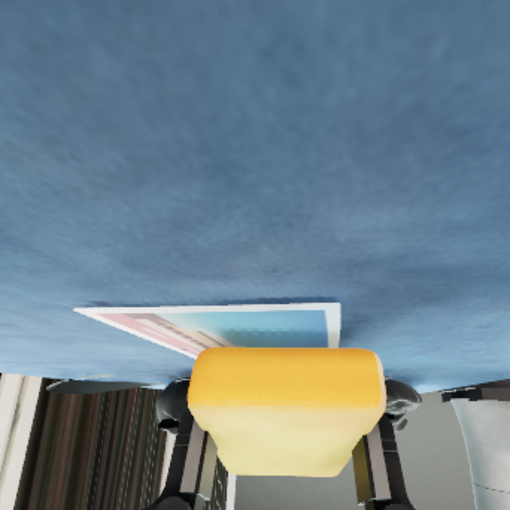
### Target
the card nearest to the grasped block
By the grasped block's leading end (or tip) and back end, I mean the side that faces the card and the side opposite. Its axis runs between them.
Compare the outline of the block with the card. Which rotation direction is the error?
Clockwise

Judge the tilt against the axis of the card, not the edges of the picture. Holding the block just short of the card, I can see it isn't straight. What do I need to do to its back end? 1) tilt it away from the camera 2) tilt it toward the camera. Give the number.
1

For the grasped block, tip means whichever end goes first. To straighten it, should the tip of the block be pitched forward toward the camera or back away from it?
The tip should be pitched forward toward the camera.

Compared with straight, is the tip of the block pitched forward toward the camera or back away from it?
The tip is pitched back away from the camera.

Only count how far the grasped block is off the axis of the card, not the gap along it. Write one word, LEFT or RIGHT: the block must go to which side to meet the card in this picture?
LEFT

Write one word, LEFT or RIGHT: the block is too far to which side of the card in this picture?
RIGHT

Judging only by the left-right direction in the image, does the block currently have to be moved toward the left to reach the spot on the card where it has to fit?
Yes
